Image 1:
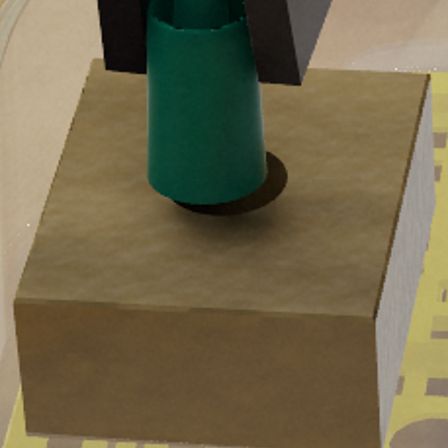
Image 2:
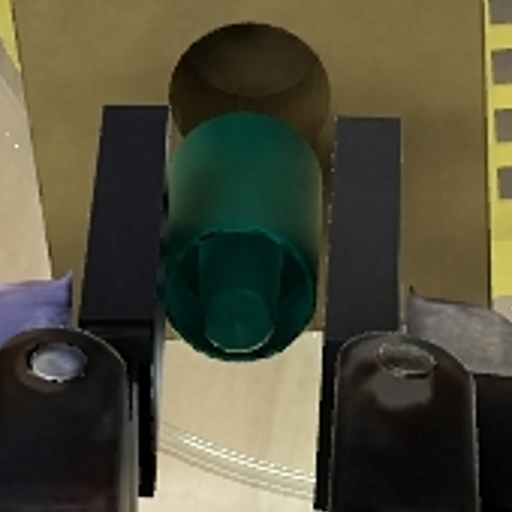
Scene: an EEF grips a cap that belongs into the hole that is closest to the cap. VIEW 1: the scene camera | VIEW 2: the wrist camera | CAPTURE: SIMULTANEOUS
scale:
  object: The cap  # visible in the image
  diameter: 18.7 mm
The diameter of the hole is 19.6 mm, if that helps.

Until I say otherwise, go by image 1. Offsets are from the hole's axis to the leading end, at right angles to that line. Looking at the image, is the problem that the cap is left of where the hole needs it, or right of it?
It's left of it.
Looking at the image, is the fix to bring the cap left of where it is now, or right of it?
The fix is to bring it right.
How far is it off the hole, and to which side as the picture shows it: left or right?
2.8 mm to the left
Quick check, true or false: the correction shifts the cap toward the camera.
False
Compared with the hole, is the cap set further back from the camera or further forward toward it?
Further forward
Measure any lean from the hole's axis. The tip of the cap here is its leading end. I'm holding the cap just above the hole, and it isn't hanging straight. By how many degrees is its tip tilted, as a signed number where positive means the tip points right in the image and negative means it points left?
-2°
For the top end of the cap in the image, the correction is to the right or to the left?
left
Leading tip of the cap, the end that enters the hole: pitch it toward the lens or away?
Away
